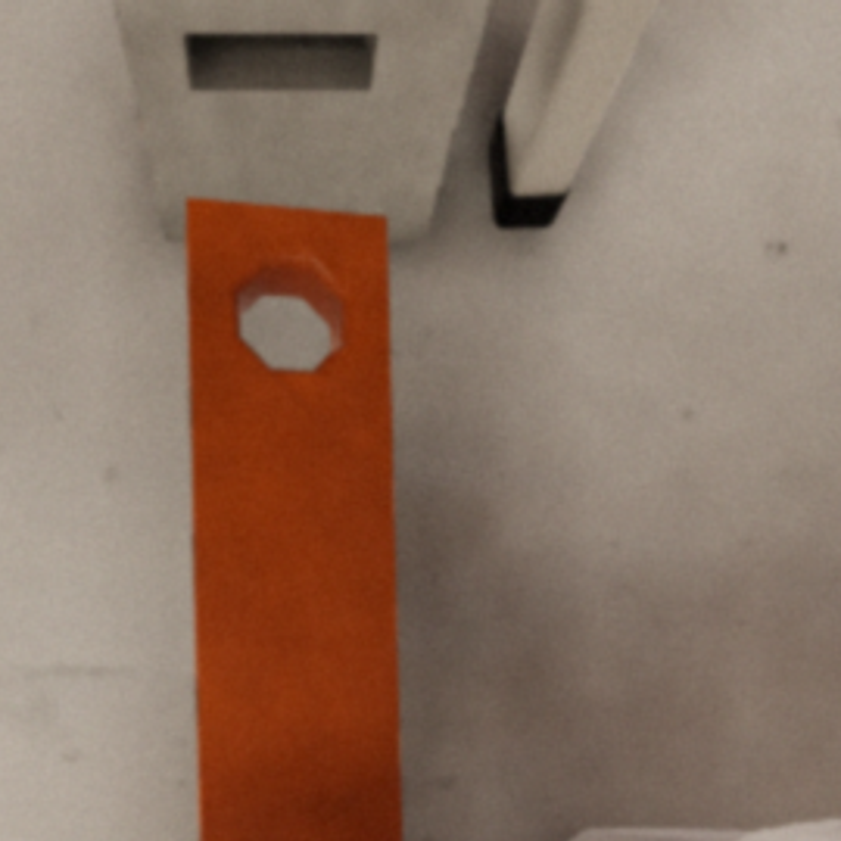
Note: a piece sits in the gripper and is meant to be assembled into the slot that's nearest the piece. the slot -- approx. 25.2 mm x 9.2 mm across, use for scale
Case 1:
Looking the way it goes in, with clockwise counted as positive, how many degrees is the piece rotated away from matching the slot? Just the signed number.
+7
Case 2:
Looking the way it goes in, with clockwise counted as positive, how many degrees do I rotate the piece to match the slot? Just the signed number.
-7
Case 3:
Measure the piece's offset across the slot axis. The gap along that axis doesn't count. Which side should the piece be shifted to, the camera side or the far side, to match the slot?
The far side, 9.5 mm.
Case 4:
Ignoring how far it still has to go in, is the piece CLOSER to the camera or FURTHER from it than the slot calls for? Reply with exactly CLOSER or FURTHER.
CLOSER
